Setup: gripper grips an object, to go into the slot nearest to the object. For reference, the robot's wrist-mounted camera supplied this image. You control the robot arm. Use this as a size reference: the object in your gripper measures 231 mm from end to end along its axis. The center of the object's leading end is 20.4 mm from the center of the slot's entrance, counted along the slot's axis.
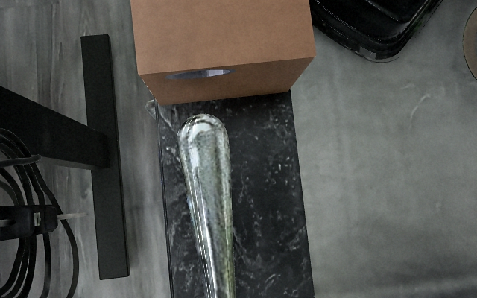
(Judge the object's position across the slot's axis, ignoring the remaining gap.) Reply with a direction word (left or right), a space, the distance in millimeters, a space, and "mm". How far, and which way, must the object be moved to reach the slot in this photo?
right 2.0 mm
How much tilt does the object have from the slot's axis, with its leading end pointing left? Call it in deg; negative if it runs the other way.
-0.6
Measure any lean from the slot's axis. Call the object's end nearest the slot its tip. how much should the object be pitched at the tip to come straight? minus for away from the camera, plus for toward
+14.9°
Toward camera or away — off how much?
7.7 mm toward the camera.
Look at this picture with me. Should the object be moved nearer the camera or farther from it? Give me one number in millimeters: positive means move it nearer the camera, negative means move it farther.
-7.7 mm
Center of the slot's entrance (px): (200,74)
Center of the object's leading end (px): (200,114)
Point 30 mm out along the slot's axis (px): (207,137)
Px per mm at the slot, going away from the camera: 0.6
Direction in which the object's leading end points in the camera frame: [-0.12, -0.94, 0.33]
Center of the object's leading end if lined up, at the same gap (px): (205,117)
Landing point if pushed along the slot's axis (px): (195,70)
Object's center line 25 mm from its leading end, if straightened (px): (207,170)
